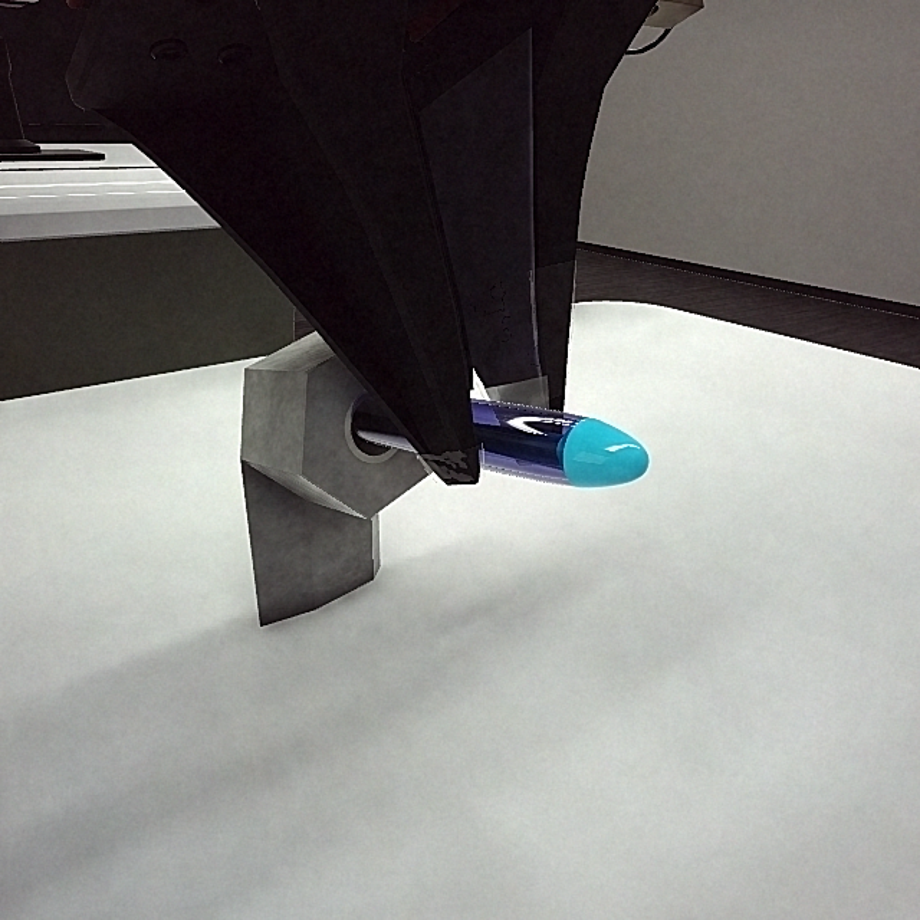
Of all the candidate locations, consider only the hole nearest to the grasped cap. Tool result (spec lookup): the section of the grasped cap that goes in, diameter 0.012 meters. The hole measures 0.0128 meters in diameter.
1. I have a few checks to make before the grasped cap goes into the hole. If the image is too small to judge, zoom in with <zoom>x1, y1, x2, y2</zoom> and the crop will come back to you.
<zoom>310, 280, 560, 530</zoom>
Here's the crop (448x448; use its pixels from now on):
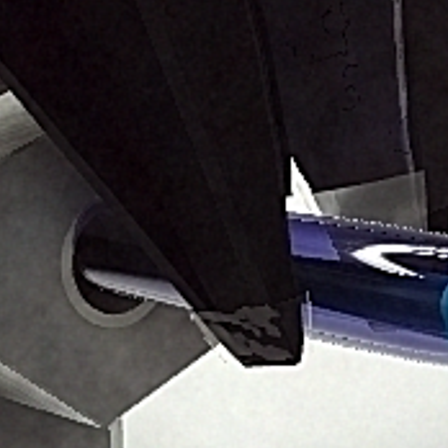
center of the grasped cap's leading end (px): (116, 240)
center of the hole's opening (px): (117, 261)
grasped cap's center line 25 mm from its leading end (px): (254, 265)
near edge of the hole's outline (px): (73, 255)
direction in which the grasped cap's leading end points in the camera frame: [-0.65, -0.15, 0.75]
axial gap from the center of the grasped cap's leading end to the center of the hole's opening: 3.3 mm
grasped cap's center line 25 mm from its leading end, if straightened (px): (259, 258)
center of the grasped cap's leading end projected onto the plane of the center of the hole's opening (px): (99, 237)
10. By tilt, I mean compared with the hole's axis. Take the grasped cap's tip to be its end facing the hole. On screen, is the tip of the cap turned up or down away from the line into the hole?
up
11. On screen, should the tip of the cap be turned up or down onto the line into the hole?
down
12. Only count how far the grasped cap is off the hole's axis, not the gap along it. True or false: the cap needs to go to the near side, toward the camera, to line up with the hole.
False
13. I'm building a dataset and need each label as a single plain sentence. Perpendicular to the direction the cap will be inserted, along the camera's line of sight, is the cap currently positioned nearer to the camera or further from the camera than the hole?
It is positioned nearer to the camera.
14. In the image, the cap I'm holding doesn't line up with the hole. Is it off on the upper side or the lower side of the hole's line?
upper
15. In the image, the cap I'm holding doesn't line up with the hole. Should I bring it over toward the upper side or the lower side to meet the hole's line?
lower
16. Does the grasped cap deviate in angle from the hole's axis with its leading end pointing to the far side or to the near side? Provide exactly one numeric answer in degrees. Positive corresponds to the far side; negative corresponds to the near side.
1
